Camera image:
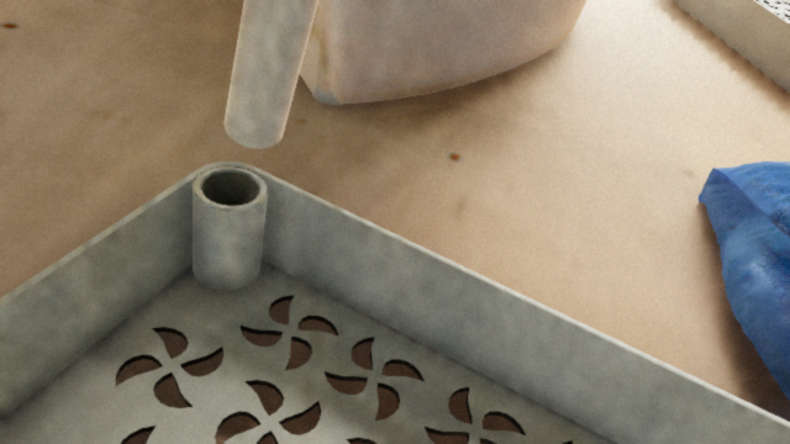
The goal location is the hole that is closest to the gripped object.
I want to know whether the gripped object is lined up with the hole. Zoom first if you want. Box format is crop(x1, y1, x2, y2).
crop(150, 0, 430, 280)
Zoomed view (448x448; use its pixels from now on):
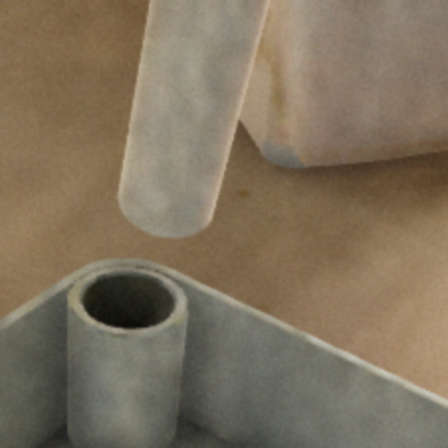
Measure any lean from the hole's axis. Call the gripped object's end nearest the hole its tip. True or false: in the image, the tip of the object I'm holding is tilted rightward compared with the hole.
False
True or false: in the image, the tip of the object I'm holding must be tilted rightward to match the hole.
True
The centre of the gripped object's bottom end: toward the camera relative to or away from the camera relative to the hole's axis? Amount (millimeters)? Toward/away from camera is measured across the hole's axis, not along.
away, 0.7 mm
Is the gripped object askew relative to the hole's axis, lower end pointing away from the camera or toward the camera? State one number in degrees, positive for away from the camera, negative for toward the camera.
12
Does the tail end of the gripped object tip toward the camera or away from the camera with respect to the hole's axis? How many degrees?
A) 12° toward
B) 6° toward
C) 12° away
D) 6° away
A
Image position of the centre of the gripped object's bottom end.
(165, 205)
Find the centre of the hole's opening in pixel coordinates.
(128, 299)
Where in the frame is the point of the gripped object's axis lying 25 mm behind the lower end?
(199, 48)
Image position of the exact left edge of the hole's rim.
(81, 296)
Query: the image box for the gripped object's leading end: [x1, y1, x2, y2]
[117, 172, 212, 239]
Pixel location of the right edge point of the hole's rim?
(174, 302)
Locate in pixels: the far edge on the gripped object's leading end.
(168, 173)
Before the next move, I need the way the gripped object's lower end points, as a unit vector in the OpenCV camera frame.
[-0.31, 0.60, 0.74]
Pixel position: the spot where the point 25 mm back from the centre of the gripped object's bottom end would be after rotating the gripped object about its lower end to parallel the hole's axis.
(179, 20)
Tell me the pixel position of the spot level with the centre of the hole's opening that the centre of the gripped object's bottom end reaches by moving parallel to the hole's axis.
(159, 298)
